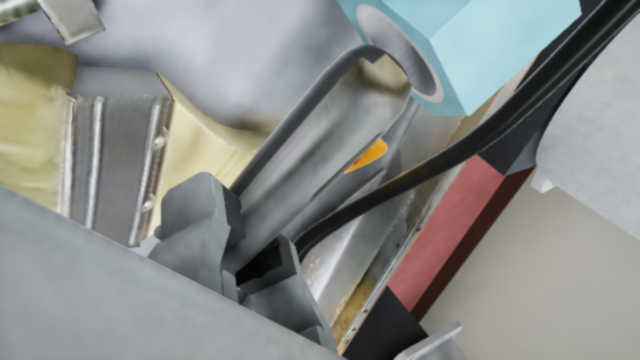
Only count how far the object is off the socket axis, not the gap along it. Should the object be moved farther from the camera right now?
No
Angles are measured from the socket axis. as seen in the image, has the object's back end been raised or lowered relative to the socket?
it's been lowered.
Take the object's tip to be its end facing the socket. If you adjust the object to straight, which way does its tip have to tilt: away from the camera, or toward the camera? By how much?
Toward the camera, 4 degrees
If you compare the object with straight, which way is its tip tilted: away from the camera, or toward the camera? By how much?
Away from the camera, 4 degrees
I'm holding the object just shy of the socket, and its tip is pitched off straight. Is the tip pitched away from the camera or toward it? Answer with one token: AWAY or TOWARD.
AWAY
